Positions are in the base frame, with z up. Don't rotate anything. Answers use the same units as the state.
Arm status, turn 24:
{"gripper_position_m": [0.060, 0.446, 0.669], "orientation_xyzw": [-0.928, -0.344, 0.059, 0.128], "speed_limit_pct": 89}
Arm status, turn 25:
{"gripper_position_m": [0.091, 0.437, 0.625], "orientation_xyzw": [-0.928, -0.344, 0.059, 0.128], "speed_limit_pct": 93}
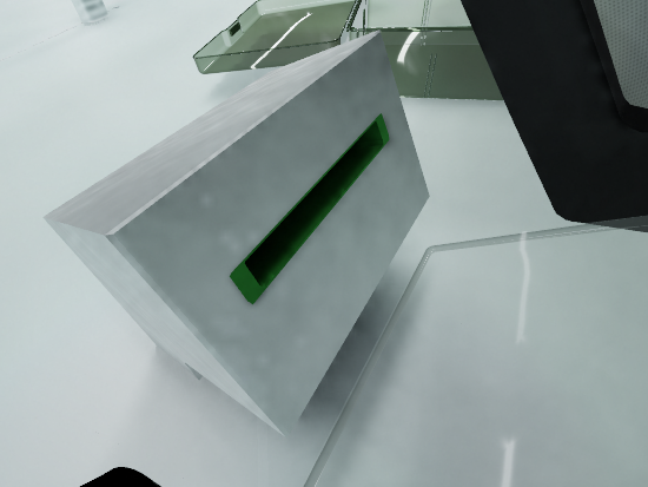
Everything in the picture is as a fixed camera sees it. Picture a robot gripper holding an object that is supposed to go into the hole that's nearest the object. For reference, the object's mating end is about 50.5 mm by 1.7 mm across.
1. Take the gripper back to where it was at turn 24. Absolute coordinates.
[0.060, 0.446, 0.669]
